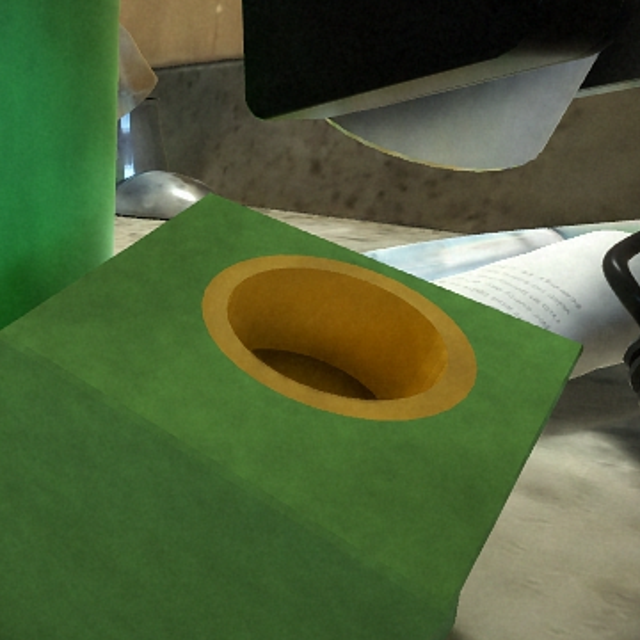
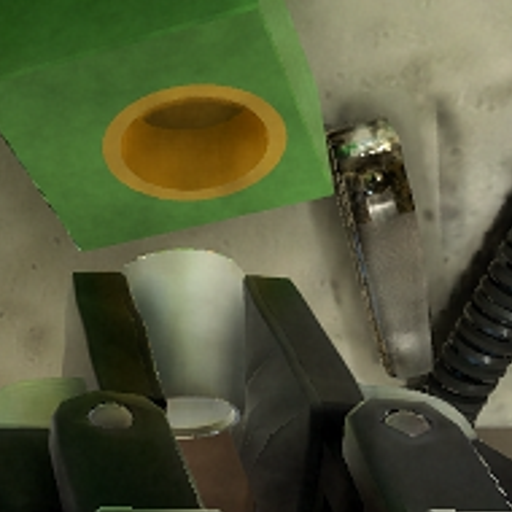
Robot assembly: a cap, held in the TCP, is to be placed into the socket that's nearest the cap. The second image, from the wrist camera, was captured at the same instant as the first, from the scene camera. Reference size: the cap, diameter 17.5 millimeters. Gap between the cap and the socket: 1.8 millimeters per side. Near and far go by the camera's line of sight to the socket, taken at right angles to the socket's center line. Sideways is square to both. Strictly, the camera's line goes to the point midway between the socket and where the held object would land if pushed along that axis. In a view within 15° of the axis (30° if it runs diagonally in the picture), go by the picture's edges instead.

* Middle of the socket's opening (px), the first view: [333, 326]
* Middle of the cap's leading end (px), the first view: [416, 115]
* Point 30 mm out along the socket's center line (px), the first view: [484, 5]
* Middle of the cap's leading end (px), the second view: [178, 280]
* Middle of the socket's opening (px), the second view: [193, 145]
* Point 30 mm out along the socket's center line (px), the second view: [207, 324]
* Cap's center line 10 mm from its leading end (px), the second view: [183, 347]
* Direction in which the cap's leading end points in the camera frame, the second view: [0.01, -0.84, 0.55]
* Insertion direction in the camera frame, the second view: [0.03, -0.79, 0.61]
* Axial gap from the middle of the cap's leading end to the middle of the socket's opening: 22.6 mm
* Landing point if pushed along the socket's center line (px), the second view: [170, 149]
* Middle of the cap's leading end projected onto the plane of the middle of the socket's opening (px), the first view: [315, 340]
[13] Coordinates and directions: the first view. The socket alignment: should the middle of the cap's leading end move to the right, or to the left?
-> Right
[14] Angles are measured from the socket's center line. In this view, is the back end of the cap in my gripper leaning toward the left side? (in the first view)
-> No
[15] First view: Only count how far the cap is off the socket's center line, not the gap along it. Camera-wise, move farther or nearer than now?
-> Farther
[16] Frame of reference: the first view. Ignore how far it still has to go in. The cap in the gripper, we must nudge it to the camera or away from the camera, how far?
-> Away from the camera, 3.3 mm.
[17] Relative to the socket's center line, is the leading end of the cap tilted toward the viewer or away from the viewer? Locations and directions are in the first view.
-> Away
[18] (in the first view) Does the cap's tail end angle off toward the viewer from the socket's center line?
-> Yes
